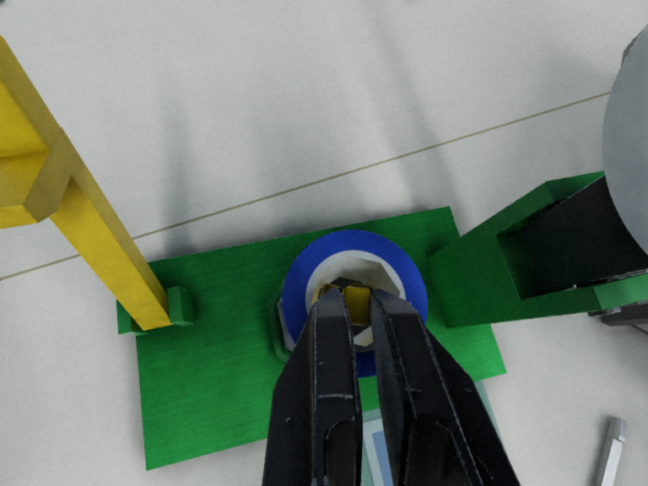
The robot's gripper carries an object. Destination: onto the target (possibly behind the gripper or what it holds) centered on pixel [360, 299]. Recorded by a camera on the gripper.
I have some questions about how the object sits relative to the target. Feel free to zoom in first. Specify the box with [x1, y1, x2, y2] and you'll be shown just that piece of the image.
[280, 260, 380, 360]
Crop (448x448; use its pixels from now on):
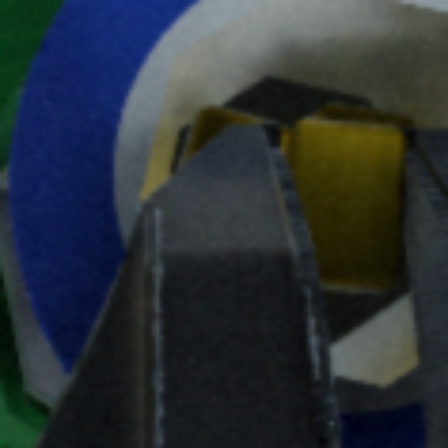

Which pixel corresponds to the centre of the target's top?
(363,174)

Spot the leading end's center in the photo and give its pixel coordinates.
(336,211)

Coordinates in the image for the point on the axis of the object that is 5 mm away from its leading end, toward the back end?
(342,206)

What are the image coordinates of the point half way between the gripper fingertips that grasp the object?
(338,162)

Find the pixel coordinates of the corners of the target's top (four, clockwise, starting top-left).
(319,97), (421,111), (408,254), (303,239)

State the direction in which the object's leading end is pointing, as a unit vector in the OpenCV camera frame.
[0.01, 0.26, 0.97]

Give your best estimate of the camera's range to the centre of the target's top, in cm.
12.3 cm

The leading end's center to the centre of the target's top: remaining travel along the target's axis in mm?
Hard to tell when looking along the axis: roughly 6 to 19 mm. A look from the side would settle it.

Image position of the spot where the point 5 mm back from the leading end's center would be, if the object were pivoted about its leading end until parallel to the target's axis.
(349,203)

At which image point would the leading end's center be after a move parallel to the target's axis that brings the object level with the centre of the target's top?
(316,224)

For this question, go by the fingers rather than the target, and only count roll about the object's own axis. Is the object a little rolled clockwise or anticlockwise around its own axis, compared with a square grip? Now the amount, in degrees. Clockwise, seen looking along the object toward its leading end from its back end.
Clockwise, 6°

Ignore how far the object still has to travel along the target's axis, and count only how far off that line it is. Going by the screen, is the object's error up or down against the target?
The error is down on the screen.

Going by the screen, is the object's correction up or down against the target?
The correction is up on the screen.

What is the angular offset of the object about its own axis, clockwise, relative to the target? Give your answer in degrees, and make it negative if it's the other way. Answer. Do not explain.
-3
